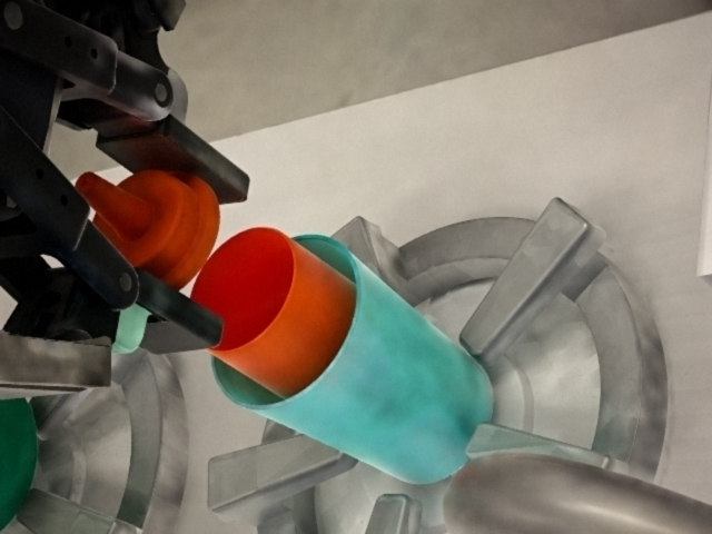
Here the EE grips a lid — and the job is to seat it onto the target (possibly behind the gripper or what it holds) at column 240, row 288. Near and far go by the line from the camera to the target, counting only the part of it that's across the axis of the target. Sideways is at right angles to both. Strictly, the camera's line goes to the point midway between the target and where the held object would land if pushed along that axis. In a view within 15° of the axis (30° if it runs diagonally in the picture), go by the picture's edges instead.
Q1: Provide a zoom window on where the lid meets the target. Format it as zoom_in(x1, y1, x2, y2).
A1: zoom_in(0, 110, 420, 530)
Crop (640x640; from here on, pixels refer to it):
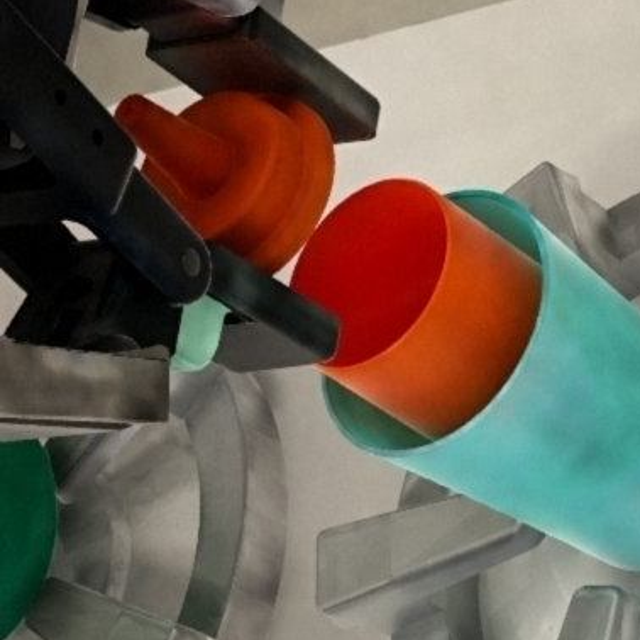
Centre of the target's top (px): (365, 272)
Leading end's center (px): (244, 198)
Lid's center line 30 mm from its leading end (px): (128, 110)
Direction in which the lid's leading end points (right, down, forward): [0.53, 0.44, 0.72]
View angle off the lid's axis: 48 degrees
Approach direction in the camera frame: [0.60, 0.41, 0.68]
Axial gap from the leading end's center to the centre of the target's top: 27 mm
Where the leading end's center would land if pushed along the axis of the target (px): (353, 268)
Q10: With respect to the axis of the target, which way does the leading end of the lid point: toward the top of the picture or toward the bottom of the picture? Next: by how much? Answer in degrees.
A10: Down, 4 degrees
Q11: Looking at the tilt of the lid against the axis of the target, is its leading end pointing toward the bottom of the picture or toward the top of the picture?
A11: Down
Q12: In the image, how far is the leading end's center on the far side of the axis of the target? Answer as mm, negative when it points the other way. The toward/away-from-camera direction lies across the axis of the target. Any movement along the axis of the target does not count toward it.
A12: +3
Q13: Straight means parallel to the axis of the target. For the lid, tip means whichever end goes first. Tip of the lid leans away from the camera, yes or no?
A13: Yes
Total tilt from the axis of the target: 5 degrees
